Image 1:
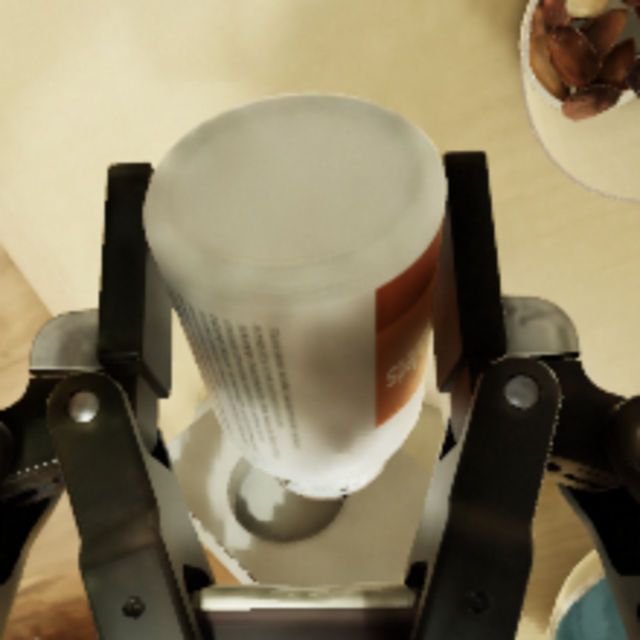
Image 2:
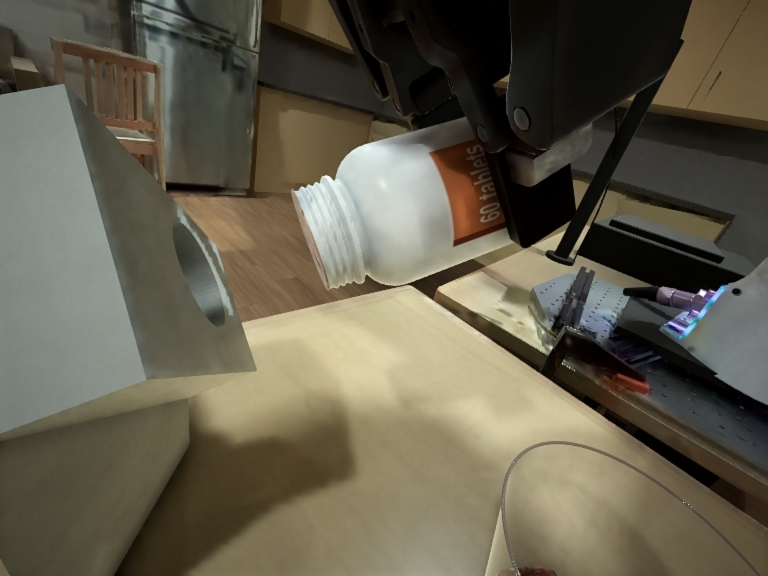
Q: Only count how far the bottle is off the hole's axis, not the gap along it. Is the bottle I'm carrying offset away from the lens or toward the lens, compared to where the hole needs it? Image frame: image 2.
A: It's offset toward the lens.

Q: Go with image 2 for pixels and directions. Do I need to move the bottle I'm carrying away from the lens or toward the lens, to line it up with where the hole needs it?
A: I need to move it away from the lens.
